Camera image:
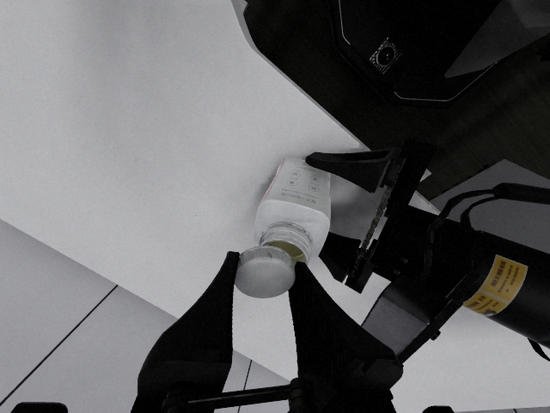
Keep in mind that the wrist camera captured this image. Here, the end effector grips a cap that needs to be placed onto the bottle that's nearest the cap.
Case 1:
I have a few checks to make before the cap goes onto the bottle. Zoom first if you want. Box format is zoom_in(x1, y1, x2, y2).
zoom_in(210, 170, 340, 300)
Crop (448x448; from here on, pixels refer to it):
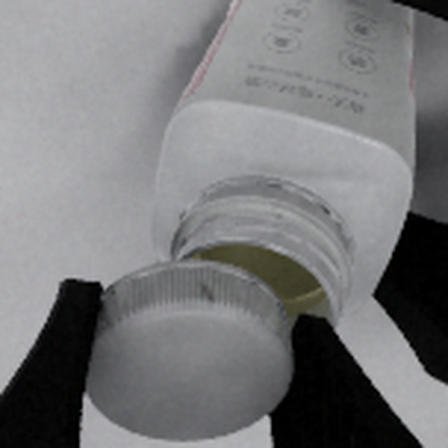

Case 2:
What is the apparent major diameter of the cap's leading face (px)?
203 px

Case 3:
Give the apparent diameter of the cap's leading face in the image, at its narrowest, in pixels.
137 px

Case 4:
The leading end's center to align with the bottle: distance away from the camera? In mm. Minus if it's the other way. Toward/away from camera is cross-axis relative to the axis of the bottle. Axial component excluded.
-2.9

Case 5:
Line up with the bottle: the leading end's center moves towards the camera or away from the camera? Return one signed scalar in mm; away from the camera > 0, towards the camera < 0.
-2.9

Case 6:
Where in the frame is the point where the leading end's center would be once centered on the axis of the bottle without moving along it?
(242, 339)

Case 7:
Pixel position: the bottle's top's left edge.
(167, 280)

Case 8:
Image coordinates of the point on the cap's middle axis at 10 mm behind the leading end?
(188, 376)

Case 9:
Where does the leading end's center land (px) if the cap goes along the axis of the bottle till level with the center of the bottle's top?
(198, 300)

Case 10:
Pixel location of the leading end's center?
(187, 332)

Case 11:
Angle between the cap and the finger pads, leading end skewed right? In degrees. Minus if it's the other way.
0

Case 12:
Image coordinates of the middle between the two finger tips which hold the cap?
(186, 341)

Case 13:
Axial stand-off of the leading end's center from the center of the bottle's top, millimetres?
8.6 mm

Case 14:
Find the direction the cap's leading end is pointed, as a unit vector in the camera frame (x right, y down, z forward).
[-0.06, -0.55, 0.83]

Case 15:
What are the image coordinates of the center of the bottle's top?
(250, 306)

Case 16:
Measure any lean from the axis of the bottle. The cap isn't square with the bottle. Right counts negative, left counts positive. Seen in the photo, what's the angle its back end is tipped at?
-15°

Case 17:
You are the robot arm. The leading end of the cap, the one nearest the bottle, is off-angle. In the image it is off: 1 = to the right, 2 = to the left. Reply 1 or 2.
2

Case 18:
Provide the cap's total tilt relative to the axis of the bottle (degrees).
16°
